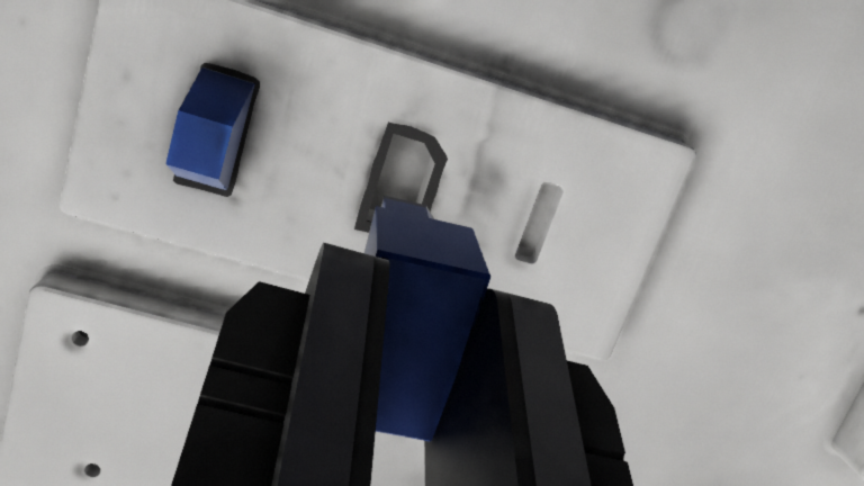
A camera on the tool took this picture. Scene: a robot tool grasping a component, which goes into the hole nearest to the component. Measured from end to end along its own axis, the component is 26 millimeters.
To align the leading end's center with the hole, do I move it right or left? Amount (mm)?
2.4 mm right

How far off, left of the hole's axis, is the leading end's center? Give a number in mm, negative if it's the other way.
2.4

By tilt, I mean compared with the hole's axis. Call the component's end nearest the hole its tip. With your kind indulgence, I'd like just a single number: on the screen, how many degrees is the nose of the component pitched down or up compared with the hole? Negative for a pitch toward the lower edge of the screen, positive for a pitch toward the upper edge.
+2°

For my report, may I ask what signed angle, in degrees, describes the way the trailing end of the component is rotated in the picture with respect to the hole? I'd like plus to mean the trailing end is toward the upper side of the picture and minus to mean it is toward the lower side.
-2°

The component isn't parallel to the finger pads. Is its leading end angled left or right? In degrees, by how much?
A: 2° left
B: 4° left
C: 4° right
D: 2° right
D

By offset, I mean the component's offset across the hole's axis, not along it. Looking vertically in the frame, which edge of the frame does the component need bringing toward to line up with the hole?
The bottom edge

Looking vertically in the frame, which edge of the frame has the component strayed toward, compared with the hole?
The top edge

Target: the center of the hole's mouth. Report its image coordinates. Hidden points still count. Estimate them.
[402, 184]

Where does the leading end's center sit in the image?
[400, 262]

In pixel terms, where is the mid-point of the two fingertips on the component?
[408, 381]

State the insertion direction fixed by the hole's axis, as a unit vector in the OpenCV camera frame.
[-0.08, -0.31, 0.95]

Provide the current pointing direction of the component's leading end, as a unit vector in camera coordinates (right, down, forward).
[-0.07, -0.35, 0.93]

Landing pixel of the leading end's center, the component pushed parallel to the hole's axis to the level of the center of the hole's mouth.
[390, 176]

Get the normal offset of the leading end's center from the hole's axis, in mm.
2.9
